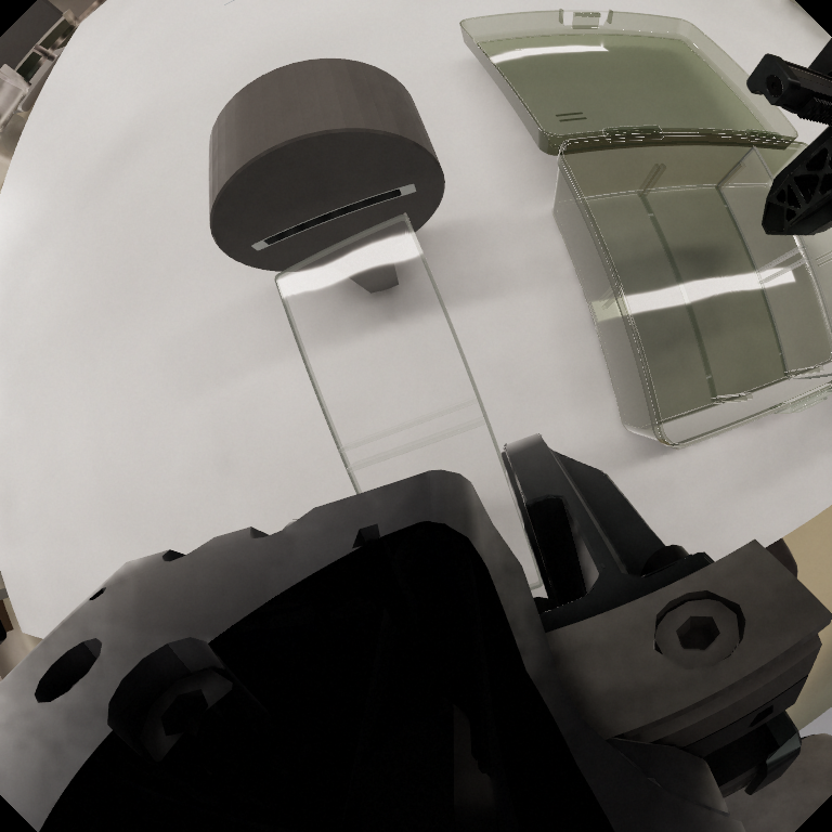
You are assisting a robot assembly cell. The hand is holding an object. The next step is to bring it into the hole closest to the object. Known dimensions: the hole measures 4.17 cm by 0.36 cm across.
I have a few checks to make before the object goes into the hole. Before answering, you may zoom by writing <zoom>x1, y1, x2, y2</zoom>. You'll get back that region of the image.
<zoom>150, 170, 580, 600</zoom>
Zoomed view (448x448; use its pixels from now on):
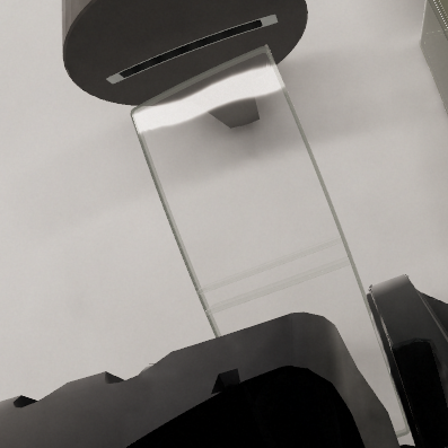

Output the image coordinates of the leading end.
(195, 77)

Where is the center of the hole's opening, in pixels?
(188, 48)

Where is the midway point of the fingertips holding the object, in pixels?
(298, 331)

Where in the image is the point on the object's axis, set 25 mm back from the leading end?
(229, 164)

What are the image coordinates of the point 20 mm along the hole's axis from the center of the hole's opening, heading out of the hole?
(201, 110)

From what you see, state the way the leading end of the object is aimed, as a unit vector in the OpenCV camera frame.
[-0.36, -0.93, -0.08]

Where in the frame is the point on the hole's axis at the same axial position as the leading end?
(195, 81)

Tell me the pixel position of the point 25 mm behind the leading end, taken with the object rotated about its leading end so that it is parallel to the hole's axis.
(215, 165)

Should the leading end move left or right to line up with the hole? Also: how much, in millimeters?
0.3 mm left

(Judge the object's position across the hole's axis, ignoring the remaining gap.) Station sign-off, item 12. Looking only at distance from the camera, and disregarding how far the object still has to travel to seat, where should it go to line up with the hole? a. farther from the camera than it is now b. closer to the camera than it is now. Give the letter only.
a

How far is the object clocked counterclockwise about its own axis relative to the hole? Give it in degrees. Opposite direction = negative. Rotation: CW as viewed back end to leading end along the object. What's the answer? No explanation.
2

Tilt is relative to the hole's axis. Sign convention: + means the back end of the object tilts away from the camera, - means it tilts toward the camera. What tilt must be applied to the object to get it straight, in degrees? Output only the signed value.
-7

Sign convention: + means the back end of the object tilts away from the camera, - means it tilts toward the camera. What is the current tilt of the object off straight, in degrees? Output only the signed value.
+7

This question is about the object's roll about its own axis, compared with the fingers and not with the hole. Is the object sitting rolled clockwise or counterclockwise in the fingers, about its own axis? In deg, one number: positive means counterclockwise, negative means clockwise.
1

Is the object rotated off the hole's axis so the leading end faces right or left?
Left

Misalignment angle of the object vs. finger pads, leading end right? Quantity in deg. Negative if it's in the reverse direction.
1
